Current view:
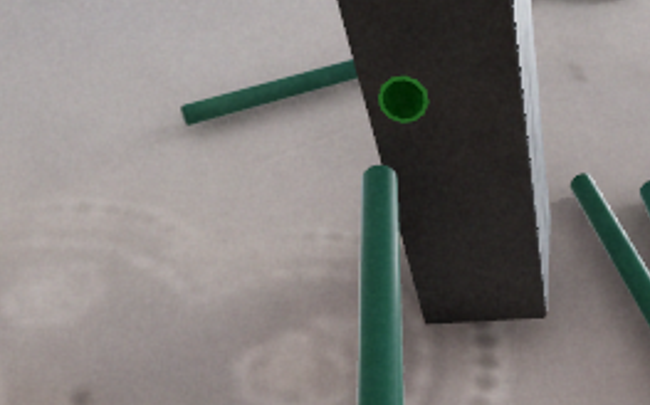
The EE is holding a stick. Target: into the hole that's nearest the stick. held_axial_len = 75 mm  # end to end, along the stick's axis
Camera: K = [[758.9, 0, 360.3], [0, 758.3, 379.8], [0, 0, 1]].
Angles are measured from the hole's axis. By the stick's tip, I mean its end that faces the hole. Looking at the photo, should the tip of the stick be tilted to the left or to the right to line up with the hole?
To the right.
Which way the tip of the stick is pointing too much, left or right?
It points too much to the left.
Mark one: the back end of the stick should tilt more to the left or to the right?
left
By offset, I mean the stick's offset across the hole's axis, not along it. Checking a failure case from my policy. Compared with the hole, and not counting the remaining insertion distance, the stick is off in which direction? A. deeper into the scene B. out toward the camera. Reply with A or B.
A
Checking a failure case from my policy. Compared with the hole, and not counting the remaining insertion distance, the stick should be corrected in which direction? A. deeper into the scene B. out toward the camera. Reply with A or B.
B
